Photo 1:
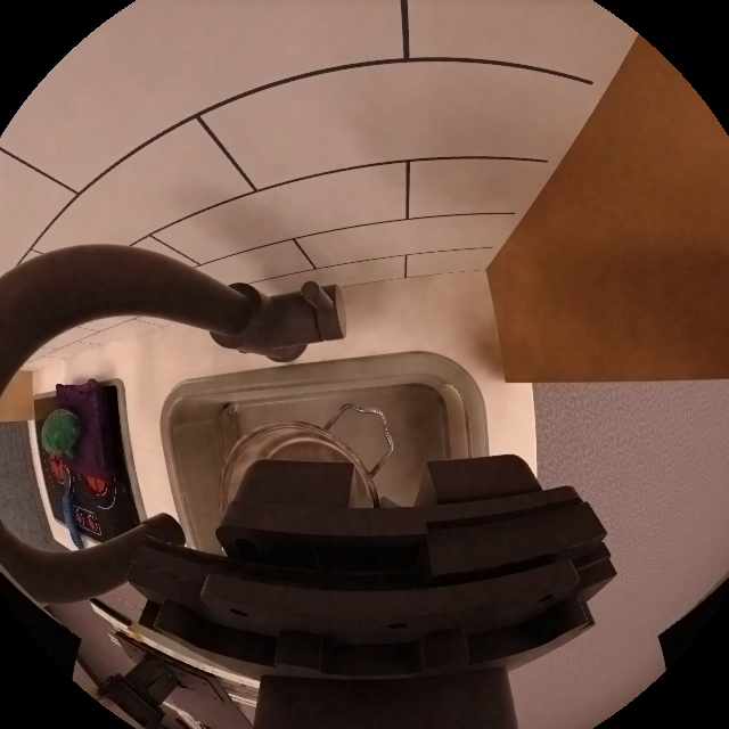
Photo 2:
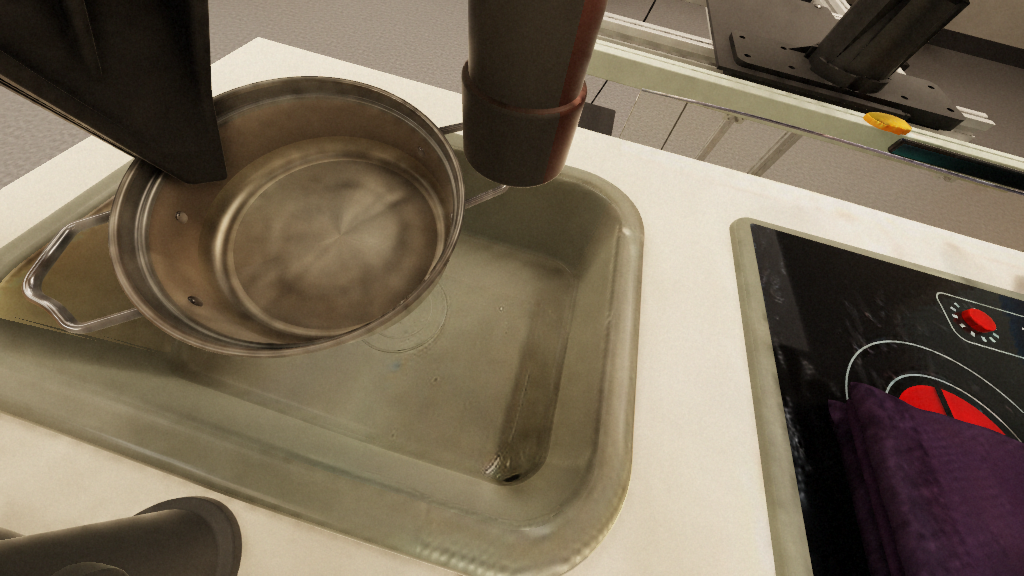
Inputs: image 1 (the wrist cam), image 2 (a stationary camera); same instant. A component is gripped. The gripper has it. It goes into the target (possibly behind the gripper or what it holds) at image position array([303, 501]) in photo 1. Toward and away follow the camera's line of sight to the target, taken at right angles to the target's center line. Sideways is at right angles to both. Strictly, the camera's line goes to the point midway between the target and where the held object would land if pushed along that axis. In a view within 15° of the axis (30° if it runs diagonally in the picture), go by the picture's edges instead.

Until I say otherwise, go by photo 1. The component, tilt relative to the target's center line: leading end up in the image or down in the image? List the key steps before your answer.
Leading end at x=309, y=500
10 mm back along its center line: x=303, y=503
If it were straight, that would be at x=304, y=506
The difference has a component of 2.3 px up in the image
At about 1.47 px/mm, that's 2.3 / 1.47 = 1.6 mm
Its tail end leans asin(1.6 / 10) = 9° that way, so its leading end points down in the image
Answer: down
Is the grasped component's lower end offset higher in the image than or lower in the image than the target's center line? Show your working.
Leading end at x=309, y=500, target at x=303, y=501
Gap along the axis ≈ 7.1 mm
Pushed straight in, it lands at x=312, y=496
Its miss has a component of 6.3 px up in the image
Scale that way ≈ 1.36 px/mm
Offset = 6.3 / 1.36 = 4.6 mm
Answer: higher
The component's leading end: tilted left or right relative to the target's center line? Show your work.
Leading end at x=309, y=500
10 mm back along its center line: x=303, y=503
If it were straight, that would be at x=304, y=506
The difference has a component of 1.4 px left
At about 1.58 px/mm, that's 1.4 / 1.58 = 0.9 mm
Its tail end leans asin(0.9 / 10) = 5° that way, so its leading end points right
Answer: right
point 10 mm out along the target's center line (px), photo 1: x=298, y=507
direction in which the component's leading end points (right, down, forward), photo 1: [0.20, 0.21, 0.96]
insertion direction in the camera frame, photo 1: [0.12, 0.06, 0.99]
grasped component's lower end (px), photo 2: x=341, y=237
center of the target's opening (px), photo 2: x=368, y=245
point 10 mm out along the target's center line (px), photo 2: x=360, y=230
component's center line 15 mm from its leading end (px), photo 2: x=325, y=217
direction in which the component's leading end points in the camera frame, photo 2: [-0.14, 0.32, 0.94]
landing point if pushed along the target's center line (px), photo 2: x=348, y=247
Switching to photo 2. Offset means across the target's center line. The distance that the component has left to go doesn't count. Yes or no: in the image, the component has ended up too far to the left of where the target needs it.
Yes
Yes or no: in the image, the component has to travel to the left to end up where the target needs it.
No
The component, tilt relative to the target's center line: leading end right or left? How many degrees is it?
5 degrees right
